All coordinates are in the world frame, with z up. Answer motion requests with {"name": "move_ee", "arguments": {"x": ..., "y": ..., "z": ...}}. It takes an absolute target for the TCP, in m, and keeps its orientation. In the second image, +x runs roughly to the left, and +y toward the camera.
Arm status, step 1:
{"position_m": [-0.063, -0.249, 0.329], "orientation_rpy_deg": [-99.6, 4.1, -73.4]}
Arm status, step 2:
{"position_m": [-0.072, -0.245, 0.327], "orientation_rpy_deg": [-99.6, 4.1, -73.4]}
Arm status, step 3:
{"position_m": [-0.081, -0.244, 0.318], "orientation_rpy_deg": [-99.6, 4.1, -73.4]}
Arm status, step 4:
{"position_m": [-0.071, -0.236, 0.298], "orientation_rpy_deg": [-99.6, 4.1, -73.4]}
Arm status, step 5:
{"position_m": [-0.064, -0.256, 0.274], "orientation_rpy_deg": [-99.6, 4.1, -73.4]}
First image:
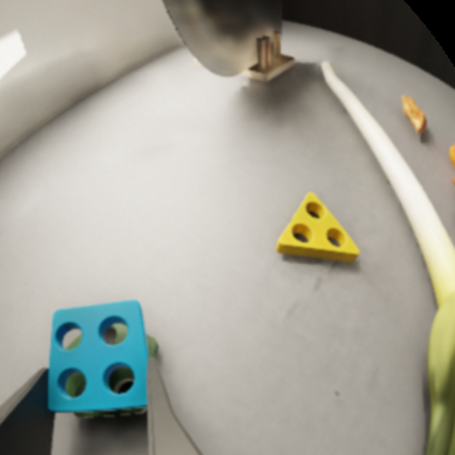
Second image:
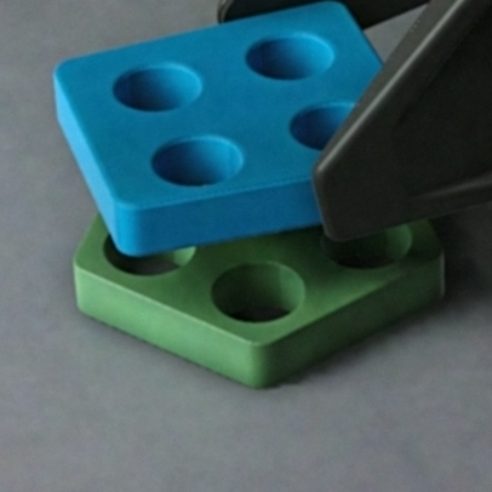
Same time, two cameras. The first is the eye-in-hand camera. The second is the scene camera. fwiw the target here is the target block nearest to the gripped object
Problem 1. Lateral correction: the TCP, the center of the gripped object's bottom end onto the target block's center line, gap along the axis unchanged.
{"name": "move_ee", "arguments": {"x": -0.066, "y": -0.255, "z": 0.274}}
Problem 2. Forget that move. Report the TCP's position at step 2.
[-0.072, -0.245, 0.327]
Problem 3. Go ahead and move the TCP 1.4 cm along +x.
{"name": "move_ee", "arguments": {"x": -0.050, "y": -0.256, "z": 0.274}}
